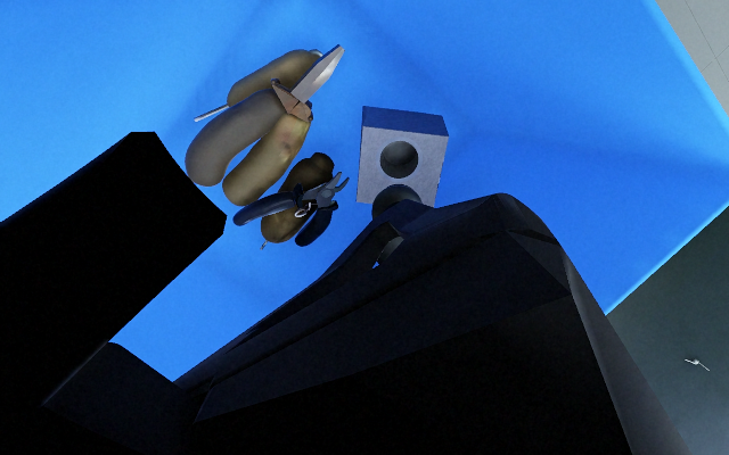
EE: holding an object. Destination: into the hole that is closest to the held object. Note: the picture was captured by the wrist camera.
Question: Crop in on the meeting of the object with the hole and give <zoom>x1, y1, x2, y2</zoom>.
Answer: <zoom>300, 30, 520, 250</zoom>
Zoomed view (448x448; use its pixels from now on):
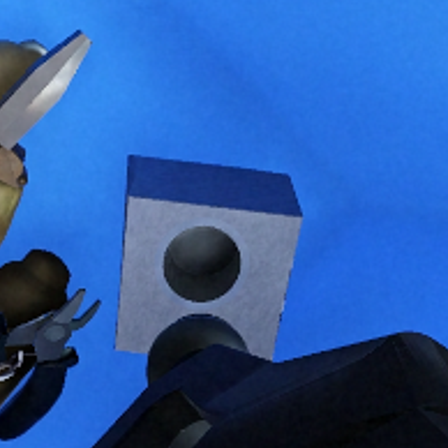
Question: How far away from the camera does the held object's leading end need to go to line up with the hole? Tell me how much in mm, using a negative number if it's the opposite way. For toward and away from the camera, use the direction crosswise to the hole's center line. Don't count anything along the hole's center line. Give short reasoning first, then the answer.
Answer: Leading end at [201, 347], hole at [201, 265]
Gap along the axis ≈ 64.3 mm
Pushed straight in, it lands at [207, 240]
Its miss has a component of 25.4 px closer to the camera
Scale that way ≈ 3.63 px/mm
Offset = 25.4 / 3.63 = 7.0 mm
Answer: +7.0
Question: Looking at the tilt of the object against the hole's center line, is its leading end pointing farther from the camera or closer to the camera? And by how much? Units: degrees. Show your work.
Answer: If it were straight, the object would be seen about 26° from end-on
It's seen about 26° from end-on
Its rear end leans 26 - 26 = 0°
Answer: 0°
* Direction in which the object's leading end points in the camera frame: [0.12, -0.50, 0.86]
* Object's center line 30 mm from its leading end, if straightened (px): [196, 434]
